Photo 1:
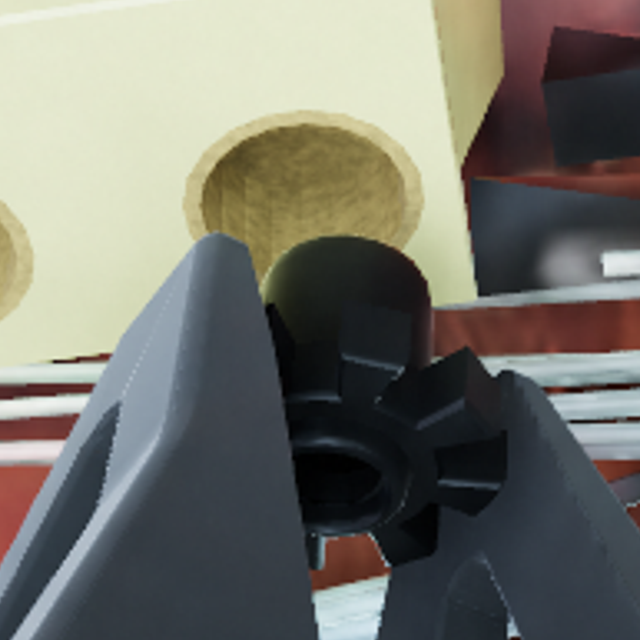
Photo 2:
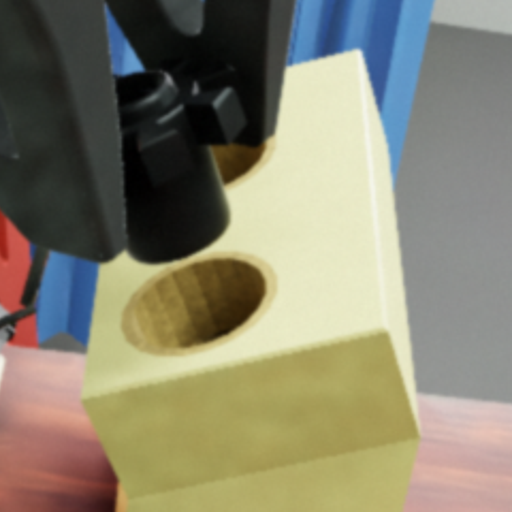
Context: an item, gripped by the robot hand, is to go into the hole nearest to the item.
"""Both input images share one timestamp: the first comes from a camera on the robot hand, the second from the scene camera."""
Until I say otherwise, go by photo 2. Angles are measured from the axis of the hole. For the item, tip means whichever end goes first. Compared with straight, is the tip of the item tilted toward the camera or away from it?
The tip is tilted 7.5° toward the camera.
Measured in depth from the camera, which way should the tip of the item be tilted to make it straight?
Away from the camera
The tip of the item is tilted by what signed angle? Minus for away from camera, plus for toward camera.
+7.5°
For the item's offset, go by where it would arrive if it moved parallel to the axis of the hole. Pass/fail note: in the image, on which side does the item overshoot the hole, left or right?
Right
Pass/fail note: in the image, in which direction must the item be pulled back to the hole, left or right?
Left
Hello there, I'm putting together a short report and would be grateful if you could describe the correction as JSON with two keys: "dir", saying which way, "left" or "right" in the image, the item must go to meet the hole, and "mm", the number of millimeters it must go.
{"dir": "left", "mm": 0.9}
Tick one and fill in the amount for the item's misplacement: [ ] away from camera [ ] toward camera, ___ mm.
Toward camera, 4.0 mm
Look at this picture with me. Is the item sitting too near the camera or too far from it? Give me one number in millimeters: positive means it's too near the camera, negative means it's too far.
+4.0 mm
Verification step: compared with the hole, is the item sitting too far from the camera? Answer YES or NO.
NO
